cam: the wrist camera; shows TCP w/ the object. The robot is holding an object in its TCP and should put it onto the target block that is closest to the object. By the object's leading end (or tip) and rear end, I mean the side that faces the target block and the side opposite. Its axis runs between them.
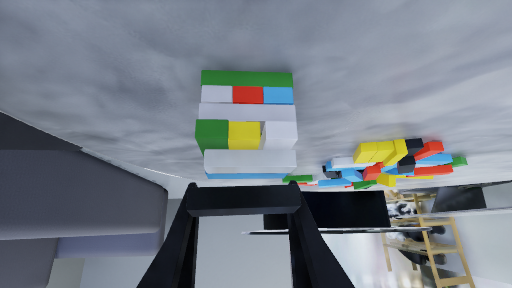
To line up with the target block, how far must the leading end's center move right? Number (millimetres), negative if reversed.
0.3

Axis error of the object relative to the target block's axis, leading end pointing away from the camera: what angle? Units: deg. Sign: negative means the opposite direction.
8

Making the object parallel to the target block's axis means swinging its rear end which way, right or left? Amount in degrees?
left, 1°

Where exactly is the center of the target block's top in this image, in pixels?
(244, 144)

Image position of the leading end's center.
(243, 190)

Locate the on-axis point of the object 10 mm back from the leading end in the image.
(244, 211)

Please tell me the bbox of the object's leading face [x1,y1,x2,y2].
[187, 183, 298, 196]

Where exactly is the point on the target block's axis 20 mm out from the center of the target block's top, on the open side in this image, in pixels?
(244, 183)

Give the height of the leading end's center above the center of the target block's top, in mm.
23.7 mm

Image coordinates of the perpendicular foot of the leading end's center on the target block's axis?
(244, 190)

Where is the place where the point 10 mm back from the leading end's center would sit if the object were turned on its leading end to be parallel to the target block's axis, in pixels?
(244, 211)

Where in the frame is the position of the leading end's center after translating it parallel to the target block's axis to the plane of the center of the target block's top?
(243, 145)
